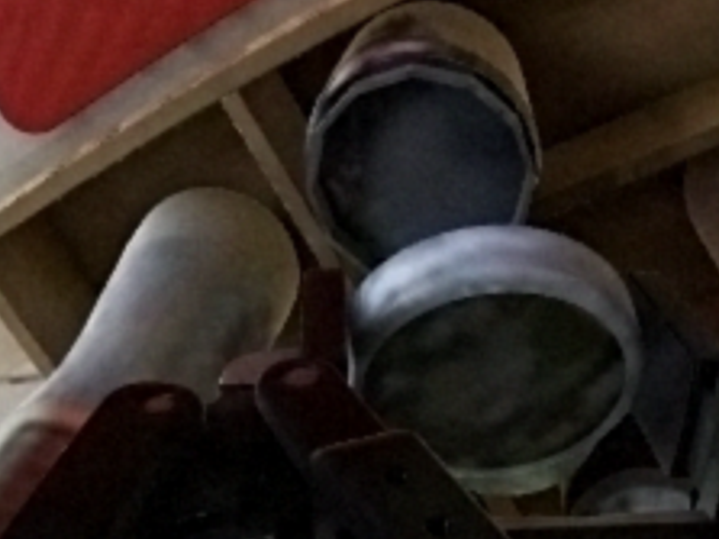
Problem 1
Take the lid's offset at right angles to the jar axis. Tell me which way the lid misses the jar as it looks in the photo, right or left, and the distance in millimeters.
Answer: Right, 14.5 millimeters

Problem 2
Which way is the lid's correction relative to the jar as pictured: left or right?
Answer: Left

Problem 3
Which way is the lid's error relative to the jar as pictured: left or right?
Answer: Right

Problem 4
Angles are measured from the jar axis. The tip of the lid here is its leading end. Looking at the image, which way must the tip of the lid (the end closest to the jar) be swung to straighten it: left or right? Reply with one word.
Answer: right

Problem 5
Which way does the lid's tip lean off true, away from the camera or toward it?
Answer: Toward

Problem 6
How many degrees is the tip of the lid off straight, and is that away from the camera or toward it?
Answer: 18°, toward the camera

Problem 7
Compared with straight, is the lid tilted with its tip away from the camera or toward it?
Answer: It's tilted with its tip toward the camera.

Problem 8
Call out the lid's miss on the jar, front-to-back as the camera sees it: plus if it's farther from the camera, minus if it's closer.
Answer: +17.0 mm

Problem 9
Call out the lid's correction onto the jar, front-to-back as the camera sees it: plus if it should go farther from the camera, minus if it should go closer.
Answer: -17.0 mm
